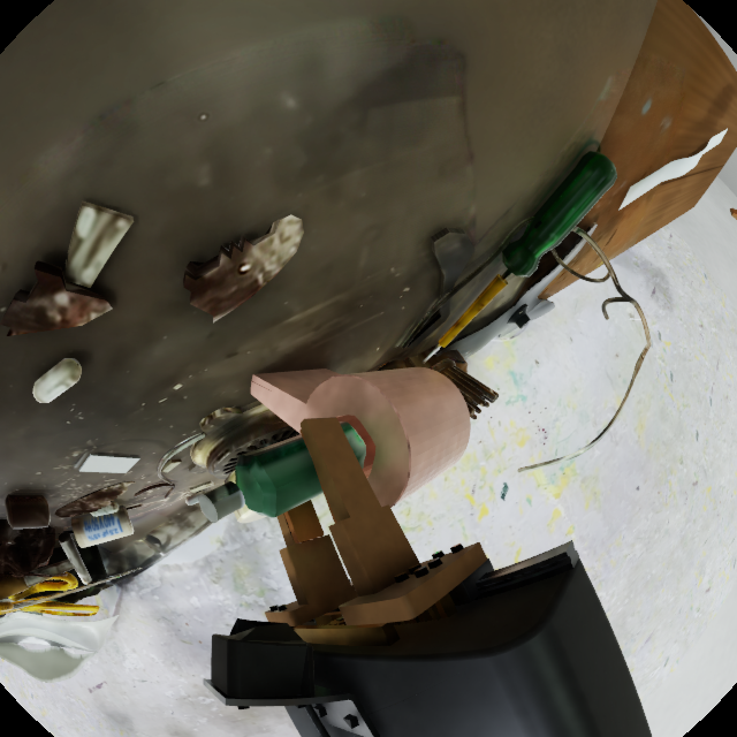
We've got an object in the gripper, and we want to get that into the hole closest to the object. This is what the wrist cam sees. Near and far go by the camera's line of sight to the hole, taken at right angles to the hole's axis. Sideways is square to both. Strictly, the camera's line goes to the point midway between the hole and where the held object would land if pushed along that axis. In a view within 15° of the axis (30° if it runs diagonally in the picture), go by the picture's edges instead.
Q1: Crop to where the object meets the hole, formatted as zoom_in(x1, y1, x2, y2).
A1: zoom_in(130, 290, 440, 600)
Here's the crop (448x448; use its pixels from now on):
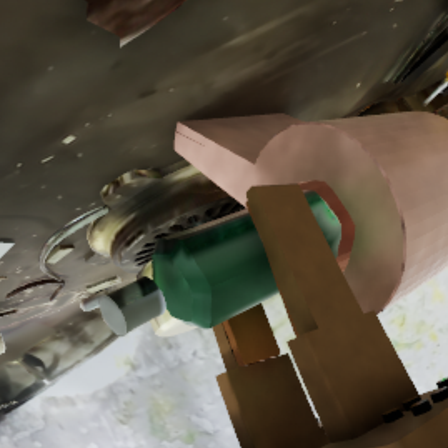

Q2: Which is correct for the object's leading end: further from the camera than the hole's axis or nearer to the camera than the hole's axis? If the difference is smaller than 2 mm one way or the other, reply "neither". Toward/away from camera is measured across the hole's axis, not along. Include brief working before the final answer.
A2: Leading end at (316, 225), hole at (314, 228)
Gap along the axis ≈ 1.6 mm
Pushed straight in, it lands at (319, 224)
Its miss has a component of 6.2 px nearer to the camera
Scale that way ≈ 2.39 px/mm
Offset = 6.2 / 2.39 = 2.6 mm
Final answer: Nearer

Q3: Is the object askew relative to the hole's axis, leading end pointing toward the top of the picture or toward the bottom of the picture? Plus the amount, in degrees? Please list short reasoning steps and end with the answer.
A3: Leading end at (316, 225)
50 mm back along its center line: (171, 288)
If it were straight, that would be at (165, 272)
The difference has a component of 17.2 px toward the bottom of the picture
At about 4.48 px/mm, that's 17.2 / 4.48 = 3.8 mm
Its rear end leans asin(3.8 / 50) = 4° that way, so its leading end points toward the top of the picture
Final answer: 4° up
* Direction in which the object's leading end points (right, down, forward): [0.60, -0.13, 0.79]
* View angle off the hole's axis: 46°
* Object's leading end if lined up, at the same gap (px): (310, 229)
